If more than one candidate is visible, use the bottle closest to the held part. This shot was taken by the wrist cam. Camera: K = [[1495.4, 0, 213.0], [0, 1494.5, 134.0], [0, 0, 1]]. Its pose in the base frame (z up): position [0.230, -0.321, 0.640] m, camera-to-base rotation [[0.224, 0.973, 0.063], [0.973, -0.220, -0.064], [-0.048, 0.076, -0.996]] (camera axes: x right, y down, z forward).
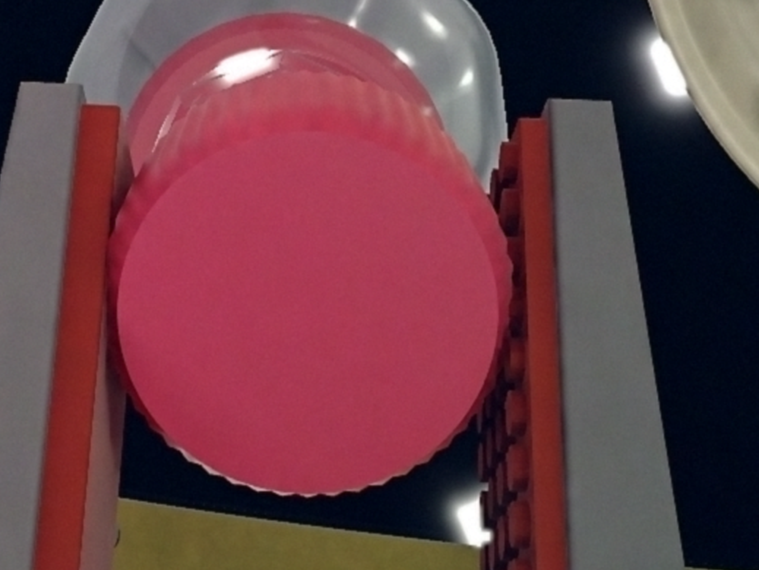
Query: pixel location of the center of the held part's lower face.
(305, 253)

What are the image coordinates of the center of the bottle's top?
(282, 202)

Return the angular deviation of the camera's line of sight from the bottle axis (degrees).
7°

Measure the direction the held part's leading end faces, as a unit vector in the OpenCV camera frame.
[0.06, -0.20, 0.98]

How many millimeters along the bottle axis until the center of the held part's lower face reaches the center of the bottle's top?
Can't tell exactly when looking along the axis: probably 0 to 8 mm. A side view would help.

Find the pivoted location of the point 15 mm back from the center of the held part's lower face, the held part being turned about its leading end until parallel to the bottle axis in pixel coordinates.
(308, 286)

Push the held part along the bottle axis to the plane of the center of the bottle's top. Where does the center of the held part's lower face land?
(304, 247)

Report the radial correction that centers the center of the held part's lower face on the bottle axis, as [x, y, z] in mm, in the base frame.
[-4.1, -1.0, 0.0]

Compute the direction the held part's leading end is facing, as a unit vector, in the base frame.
[-0.12, 0.04, -0.99]

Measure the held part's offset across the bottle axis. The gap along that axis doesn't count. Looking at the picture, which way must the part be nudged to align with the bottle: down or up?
Up

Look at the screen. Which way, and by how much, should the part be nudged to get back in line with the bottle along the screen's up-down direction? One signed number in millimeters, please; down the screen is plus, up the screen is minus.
-3.8 mm

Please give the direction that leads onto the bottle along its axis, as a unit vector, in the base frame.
[0.00, 0.00, -1.00]

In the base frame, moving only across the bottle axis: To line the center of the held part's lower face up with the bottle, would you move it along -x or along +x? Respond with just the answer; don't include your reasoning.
-x

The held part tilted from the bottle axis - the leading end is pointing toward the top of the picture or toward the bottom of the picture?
up

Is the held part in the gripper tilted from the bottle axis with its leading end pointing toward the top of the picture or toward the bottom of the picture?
up

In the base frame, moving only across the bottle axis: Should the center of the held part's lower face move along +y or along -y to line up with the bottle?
-y

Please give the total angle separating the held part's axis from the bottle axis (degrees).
7°
